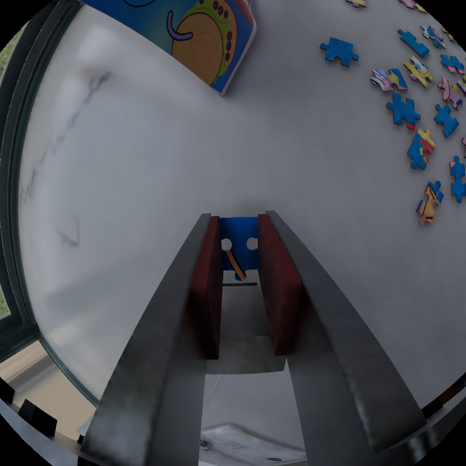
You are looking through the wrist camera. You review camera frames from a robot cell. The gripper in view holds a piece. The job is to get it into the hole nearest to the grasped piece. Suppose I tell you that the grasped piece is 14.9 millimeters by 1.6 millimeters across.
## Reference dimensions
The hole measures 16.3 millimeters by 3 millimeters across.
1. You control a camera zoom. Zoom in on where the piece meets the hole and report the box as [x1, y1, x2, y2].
[140, 180, 310, 350]
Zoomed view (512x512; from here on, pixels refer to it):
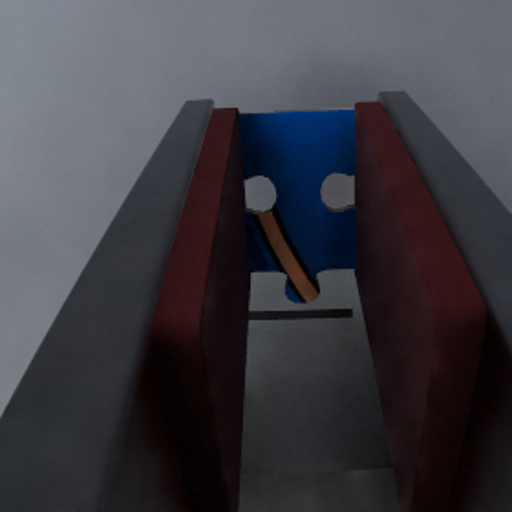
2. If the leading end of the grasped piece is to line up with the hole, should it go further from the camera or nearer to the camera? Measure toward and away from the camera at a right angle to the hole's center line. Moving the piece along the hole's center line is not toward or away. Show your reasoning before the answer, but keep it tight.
Leading end at (302, 300), hole at (300, 314)
Gap along the axis ≈ 7.5 mm
Pushed straight in, it lands at (303, 350)
Its miss has a component of 35.9 px nearer to the camera
Scale that way ≈ 3.35 px/mm
Offset = 35.9 / 3.35 = 10.7 mm
Final answer: Further
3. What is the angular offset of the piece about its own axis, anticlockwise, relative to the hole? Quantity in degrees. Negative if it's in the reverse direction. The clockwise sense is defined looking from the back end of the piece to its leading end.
-3
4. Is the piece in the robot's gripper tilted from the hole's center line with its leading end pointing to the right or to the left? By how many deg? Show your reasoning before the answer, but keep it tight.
Leading end at (302, 300)
20 mm back along its center line: (296, 150)
If it were straight, that would be at (301, 149)
The difference has a component of 4.4 px to the left
At about 8.32 px/mm, that's 4.4 / 8.32 = 0.5 mm
Its back end leans asin(0.5 / 20) = 1° that way, so its leading end points to the right
Final answer: 1 degree right
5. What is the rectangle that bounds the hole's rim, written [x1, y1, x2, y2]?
[245, 308, 355, 320]
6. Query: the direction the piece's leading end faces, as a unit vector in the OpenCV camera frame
[0.05, 0.97, 0.22]
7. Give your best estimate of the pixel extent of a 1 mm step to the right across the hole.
6.6
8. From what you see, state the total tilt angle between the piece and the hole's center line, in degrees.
2
